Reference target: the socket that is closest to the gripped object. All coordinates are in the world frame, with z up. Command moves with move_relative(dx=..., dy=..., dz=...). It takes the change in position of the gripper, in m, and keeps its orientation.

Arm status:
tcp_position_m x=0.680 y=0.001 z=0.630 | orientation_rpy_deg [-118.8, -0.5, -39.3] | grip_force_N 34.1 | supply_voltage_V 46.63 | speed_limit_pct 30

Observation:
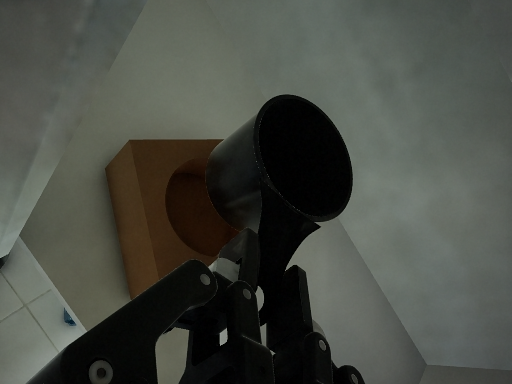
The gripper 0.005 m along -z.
move_relative(dx=0.000, dy=0.000, dz=-0.005)
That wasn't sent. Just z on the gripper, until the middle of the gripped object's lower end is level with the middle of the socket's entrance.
move_relative(dx=0.000, dy=0.000, dz=-0.025)
